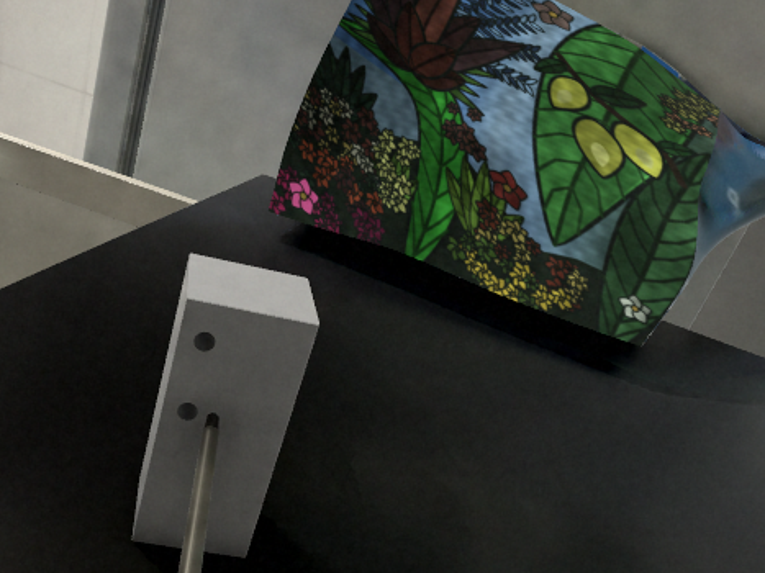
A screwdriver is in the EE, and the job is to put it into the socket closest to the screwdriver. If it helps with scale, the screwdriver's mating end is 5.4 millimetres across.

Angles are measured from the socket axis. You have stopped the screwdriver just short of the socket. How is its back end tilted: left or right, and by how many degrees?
Left, 4°

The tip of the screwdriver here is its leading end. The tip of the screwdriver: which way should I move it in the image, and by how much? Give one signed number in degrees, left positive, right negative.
4°

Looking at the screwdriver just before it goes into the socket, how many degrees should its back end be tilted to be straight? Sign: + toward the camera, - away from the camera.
-5°
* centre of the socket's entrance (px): (187, 411)
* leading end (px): (213, 413)
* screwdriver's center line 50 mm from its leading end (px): (200, 499)
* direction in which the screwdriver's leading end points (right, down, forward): [0.02, -0.41, 0.91]
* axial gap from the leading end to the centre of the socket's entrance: 2 mm
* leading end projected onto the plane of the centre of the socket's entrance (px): (213, 410)
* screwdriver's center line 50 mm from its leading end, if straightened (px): (213, 512)
